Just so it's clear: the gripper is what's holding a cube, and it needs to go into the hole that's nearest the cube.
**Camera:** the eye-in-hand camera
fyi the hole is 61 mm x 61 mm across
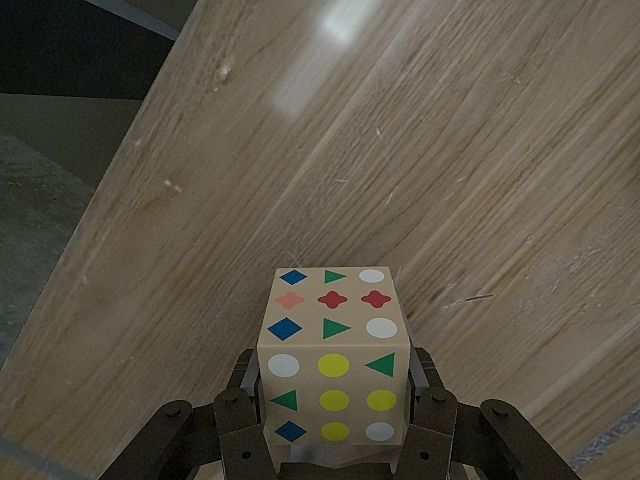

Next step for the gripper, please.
Tilt the cube's tail end 17 degrees to the left and 13 degrees further from the camera, pivoting on its leading end. Move the cube 2.2 mm to the right and 3.5 mm further from the camera. Then push it straight in.

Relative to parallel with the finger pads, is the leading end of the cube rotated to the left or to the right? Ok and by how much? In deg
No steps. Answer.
0 degrees

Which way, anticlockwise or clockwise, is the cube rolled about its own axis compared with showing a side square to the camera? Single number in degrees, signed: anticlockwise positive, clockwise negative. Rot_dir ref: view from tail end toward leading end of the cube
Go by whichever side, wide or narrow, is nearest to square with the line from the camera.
0
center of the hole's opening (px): x=346, y=407
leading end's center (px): x=334, y=392
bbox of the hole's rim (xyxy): [287, 352, 416, 478]
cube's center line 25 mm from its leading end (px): x=333, y=354
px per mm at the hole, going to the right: 1.9
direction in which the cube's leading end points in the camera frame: [0.03, 0.90, 0.44]
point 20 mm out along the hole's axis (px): x=332, y=378
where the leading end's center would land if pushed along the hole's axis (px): x=345, y=414
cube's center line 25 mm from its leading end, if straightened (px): x=315, y=353
